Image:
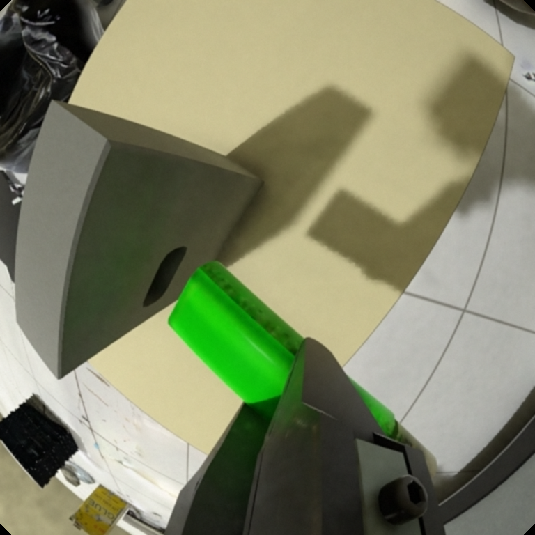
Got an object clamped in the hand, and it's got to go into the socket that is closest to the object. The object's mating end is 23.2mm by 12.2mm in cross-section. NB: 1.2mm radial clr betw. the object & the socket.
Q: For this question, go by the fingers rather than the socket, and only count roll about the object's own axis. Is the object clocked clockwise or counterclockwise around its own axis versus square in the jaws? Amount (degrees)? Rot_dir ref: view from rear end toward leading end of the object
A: 0.4° counterclockwise

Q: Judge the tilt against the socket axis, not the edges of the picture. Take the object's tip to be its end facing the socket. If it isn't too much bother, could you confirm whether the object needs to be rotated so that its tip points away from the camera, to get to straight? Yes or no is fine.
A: No

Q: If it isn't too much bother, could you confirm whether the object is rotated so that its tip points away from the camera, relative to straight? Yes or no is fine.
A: Yes

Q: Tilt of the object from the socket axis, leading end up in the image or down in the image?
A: Up

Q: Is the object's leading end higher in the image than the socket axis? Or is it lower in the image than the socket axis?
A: Higher

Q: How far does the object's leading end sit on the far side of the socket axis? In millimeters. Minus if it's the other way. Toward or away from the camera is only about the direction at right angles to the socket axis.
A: -13.4

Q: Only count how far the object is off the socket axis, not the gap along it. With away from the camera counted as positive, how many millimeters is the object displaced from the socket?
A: -13.4 mm
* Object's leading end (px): (192, 293)
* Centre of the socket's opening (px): (164, 277)
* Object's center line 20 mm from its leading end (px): (245, 345)
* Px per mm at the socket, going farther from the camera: 1.0
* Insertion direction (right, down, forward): [-0.80, -0.60, 0.05]
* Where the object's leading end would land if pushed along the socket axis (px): (156, 263)
